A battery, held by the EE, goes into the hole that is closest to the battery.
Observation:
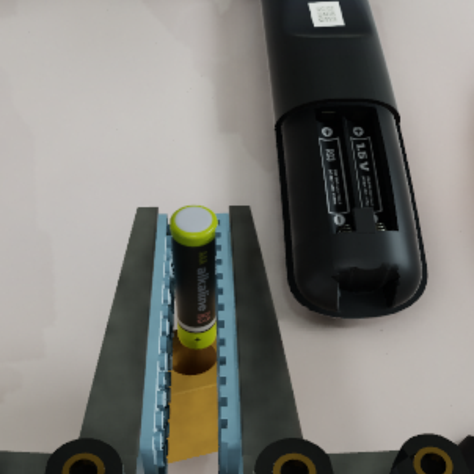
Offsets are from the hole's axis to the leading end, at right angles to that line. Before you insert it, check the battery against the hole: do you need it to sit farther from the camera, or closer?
Closer

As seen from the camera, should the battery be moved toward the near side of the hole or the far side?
near

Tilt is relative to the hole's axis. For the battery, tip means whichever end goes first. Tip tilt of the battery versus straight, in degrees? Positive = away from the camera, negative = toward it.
+12°

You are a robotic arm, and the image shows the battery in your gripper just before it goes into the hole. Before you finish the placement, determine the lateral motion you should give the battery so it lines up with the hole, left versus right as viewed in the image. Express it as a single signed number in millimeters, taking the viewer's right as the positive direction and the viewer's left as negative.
-2 mm

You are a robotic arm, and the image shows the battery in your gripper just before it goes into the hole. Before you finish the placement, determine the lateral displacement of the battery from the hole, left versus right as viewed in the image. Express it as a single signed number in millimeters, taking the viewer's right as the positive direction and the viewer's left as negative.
+2 mm
